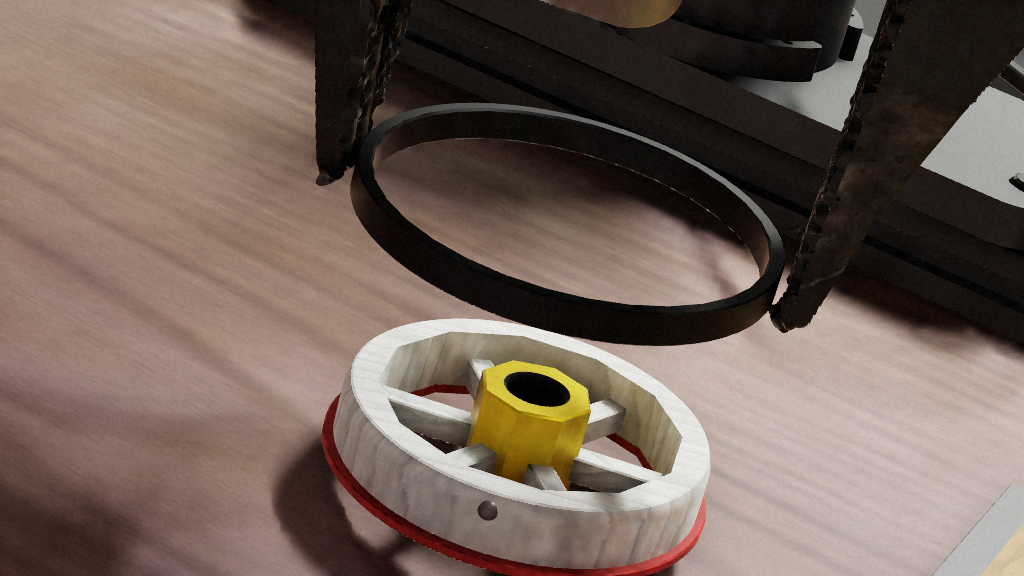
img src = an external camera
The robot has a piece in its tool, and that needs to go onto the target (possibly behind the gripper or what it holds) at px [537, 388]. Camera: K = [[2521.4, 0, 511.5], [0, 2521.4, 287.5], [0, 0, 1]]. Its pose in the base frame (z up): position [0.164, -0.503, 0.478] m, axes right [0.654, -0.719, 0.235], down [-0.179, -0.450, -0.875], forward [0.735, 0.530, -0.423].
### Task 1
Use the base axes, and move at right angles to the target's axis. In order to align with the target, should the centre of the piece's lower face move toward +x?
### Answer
yes

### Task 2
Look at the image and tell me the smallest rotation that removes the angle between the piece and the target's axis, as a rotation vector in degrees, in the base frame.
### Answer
[-1, 1, 0]

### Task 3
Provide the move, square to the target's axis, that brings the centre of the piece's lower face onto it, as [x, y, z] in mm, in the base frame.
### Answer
[10.1, 3.8, 0.0]

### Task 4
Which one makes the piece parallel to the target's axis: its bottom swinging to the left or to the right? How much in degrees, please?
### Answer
0°

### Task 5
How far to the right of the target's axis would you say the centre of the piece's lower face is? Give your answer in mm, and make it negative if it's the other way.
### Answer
-2.6

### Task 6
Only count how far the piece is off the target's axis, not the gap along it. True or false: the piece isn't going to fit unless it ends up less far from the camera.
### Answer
False

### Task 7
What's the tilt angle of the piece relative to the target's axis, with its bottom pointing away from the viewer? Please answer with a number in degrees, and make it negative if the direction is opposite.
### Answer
1

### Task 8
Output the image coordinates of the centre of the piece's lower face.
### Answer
[564, 233]

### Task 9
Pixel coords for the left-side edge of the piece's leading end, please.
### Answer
[353, 173]

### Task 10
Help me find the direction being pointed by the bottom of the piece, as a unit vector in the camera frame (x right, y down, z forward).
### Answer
[-0.24, 0.86, 0.45]

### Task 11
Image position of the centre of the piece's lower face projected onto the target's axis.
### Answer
[585, 213]

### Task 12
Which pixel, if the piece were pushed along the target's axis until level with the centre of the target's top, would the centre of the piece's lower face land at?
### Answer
[515, 411]

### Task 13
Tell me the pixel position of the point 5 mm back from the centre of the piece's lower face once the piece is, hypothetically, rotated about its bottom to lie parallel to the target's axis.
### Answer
[571, 205]

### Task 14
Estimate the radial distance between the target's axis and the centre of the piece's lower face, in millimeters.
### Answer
10.8 mm
